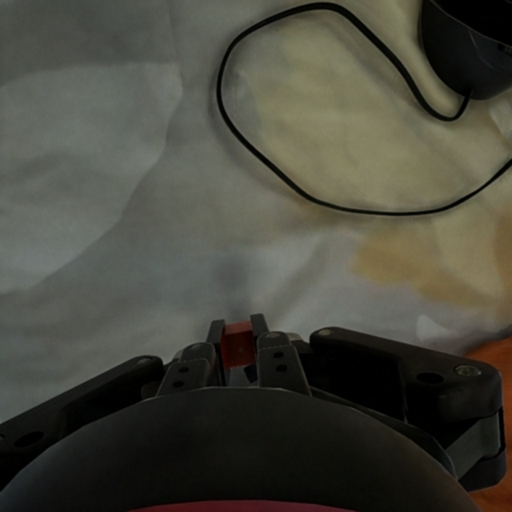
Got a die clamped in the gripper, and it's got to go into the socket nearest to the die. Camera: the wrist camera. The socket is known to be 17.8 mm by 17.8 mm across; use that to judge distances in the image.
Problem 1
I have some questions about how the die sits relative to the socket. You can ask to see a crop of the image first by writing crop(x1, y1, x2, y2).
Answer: crop(180, 310, 310, 440)
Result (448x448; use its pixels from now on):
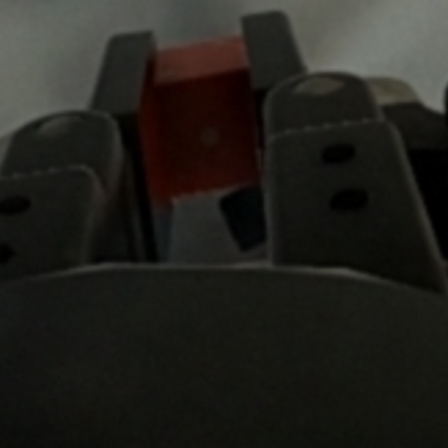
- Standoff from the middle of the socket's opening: 9.3 mm
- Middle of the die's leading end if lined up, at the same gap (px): (258, 141)
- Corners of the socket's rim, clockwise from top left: (215, 200), (322, 145), (357, 193), (240, 255)
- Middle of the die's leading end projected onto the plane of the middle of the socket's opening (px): (239, 226)

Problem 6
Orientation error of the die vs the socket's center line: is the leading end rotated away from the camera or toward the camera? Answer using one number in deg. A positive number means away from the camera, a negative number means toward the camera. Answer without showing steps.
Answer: -1
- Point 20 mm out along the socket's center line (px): (228, 75)

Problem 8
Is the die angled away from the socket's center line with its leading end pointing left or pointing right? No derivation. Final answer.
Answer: Left

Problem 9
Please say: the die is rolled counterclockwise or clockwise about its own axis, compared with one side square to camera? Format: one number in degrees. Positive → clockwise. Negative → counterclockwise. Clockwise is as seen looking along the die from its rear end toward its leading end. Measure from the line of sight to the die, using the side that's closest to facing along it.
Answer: -1

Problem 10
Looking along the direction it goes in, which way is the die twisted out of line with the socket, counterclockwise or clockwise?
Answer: It's twisted 5° clockwise out of line.

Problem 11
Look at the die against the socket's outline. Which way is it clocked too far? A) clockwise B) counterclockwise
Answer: A
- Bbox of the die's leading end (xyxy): [154, 137, 277, 206]
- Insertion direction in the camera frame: [0.39, 0.90, 0.19]
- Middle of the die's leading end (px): (213, 170)
